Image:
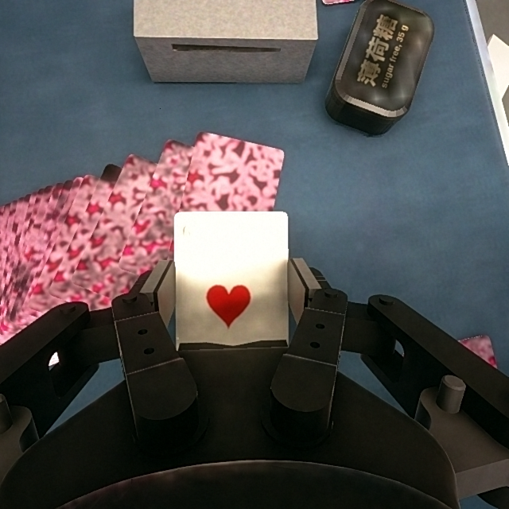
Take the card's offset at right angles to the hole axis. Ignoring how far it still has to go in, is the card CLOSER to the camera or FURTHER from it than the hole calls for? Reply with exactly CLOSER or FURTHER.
CLOSER
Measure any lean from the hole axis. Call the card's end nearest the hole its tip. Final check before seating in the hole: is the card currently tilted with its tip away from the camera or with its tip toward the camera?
It is tilted with its tip 8° toward the camera.
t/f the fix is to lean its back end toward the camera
true
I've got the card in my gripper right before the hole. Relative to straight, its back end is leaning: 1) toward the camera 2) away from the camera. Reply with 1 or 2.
2
